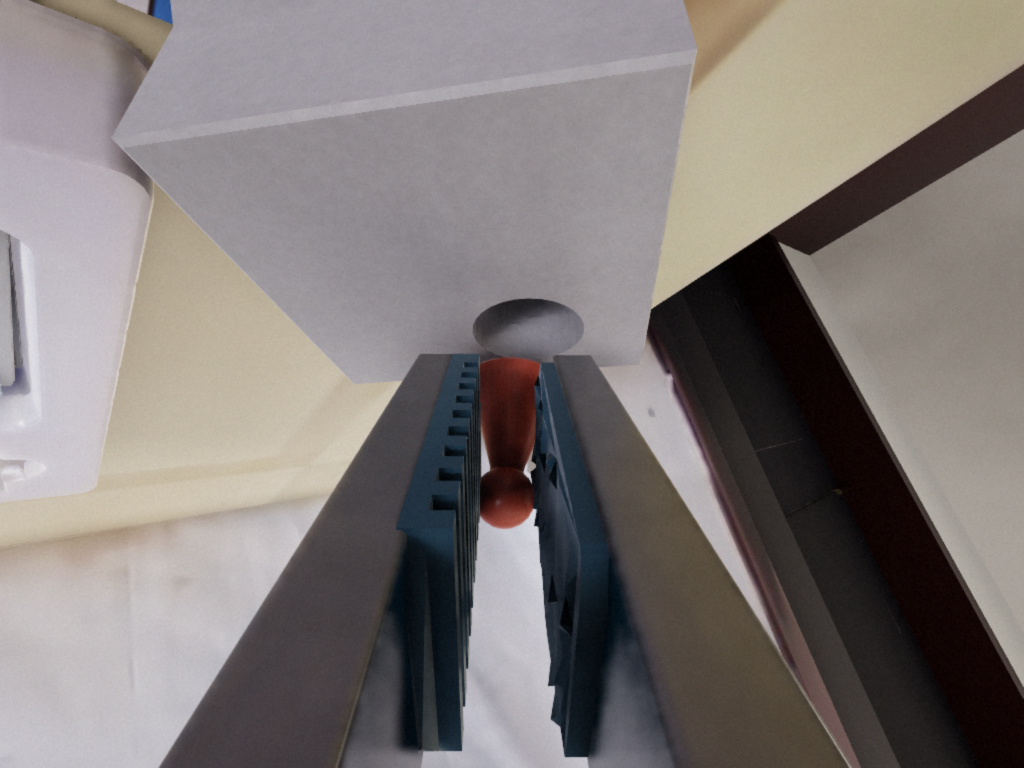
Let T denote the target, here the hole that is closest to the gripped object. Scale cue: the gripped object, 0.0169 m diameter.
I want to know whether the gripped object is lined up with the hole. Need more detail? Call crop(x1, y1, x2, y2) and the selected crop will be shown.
crop(280, 190, 700, 610)
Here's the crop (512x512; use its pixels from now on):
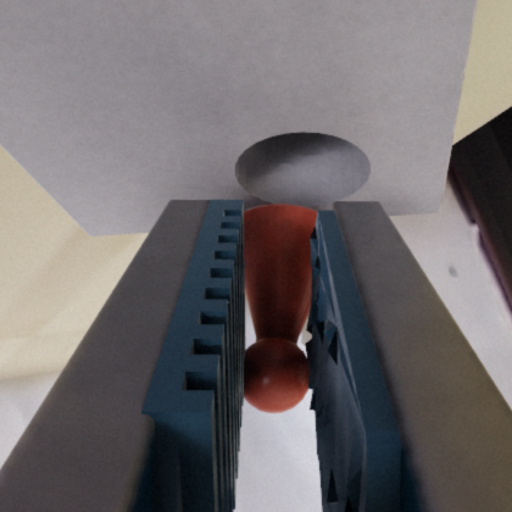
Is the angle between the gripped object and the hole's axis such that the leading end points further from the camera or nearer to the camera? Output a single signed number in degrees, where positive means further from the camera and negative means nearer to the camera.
3.2
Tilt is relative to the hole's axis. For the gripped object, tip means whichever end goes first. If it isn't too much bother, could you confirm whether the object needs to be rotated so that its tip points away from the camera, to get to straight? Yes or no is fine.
No
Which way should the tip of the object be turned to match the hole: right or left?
Left
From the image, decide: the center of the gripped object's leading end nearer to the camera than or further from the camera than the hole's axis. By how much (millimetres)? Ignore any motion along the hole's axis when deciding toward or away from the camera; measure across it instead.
Further, 9 mm
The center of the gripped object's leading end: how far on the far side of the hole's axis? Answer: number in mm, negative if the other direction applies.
9
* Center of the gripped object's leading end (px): (285, 232)
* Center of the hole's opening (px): (302, 173)
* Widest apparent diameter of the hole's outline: 136 px
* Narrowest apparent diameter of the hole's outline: 74 px
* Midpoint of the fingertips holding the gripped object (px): (274, 289)
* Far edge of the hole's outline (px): (301, 206)
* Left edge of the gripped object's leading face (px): (228, 229)
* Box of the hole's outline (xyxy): [234, 132, 370, 206]
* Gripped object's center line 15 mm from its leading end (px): (277, 327)
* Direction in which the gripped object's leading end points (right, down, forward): [0.07, -0.87, 0.49]
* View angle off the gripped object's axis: 59.9°
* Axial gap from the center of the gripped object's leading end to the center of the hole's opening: 5 mm
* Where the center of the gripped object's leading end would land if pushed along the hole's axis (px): (285, 206)
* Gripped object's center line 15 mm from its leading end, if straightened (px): (285, 330)
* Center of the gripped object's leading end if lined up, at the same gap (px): (302, 201)
